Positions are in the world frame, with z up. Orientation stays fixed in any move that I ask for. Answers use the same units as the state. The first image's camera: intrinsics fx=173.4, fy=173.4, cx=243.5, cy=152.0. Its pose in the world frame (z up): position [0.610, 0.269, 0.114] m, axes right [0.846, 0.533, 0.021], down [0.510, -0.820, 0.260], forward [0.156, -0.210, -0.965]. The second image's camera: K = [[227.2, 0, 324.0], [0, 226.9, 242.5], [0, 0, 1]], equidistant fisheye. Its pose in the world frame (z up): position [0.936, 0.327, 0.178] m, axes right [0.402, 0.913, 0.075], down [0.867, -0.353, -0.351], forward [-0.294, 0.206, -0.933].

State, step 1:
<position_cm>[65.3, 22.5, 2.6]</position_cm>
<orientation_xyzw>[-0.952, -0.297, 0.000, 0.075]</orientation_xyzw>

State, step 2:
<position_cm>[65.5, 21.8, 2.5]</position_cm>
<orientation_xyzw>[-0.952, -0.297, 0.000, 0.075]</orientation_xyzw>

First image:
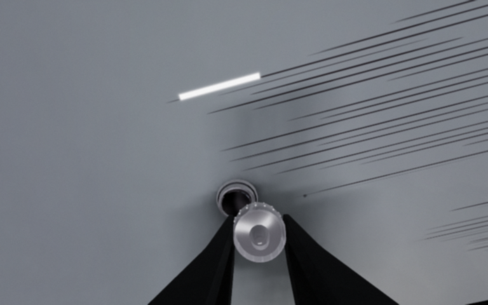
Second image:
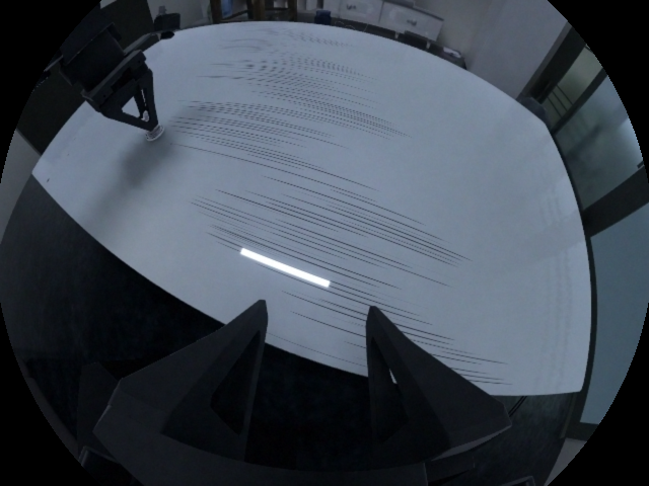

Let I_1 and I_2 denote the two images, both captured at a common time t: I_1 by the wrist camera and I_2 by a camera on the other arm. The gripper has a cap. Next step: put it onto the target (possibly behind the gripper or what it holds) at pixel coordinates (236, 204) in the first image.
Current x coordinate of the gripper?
65.5
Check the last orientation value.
[-0.952, -0.297, 0.000, 0.075]
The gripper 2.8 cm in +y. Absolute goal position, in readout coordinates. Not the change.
[65.5, 24.6, 2.5]
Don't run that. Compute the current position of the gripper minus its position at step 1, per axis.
[0.2, -0.7, -0.1]
